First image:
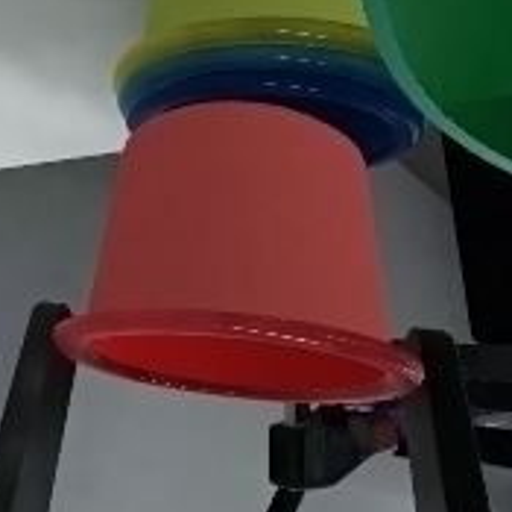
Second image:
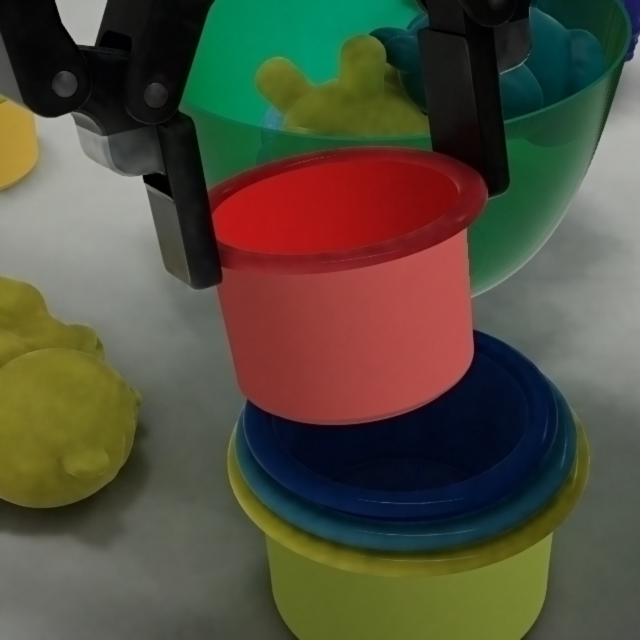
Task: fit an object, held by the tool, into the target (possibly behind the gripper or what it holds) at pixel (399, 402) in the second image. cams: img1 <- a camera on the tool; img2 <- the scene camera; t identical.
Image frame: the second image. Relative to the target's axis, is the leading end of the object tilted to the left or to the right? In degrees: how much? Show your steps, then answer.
Leading end at (356, 370)
30 mm back along its center line: (340, 254)
If it were straight, that would be at (352, 262)
The difference has a component of 12.8 px to the left
At about 4.43 px/mm, that's 12.8 / 4.43 = 2.9 mm
Its tail end leans asin(2.9 / 30) = 6° that way, so its leading end points to the right
Final answer: right, 6 degrees

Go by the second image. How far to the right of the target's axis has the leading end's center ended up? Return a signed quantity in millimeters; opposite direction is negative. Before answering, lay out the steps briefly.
Leading end at (356, 370), target at (399, 402)
Gap along the axis ≈ 6.7 mm
Pushed straight in, it lands at (357, 392)
Its miss has a component of 42.2 px to the left
Scale that way ≈ 4.22 px/mm
Offset = 42.2 / 4.22 = 10.0 mm
Final answer: -10.0

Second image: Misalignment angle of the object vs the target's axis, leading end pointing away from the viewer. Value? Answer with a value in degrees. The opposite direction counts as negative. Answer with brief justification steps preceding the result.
If it were straight, the object would be seen about 54° from end-on
It's seen about 62° from end-on
Its tail end leans 62 - 54 = 8° away from the viewer, so its leading end points toward the viewer
Final answer: -8

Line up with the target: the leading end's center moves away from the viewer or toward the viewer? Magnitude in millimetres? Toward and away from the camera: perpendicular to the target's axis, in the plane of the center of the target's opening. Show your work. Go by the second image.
The second image: leading end at (356, 370), target at (399, 402)
The first image: leading end at (241, 158), target at (269, 142)
Let g be the gap along the axis, d the offset away from the second image's camera, and s the offset to the right in the second image
s ≈ -10.0 mm
In the second image it looks 7.8 mm out along the axis: 0.79 g + 0.61 d + 0.01 s = 7.8
In the first image it looks 3.8 mm out along the axis: 0.95 g - 0.26 d + 0.15 s = 3.8
Solving: g = 6.7 mm, d = 4.2 mm
Final answer: toward, 4.2 mm
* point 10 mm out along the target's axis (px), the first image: (269, 182)
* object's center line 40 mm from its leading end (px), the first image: (233, 350)
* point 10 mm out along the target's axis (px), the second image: (399, 368)
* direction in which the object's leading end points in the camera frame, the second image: [0.13, 0.89, 0.43]
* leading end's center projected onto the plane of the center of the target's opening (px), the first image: (242, 130)
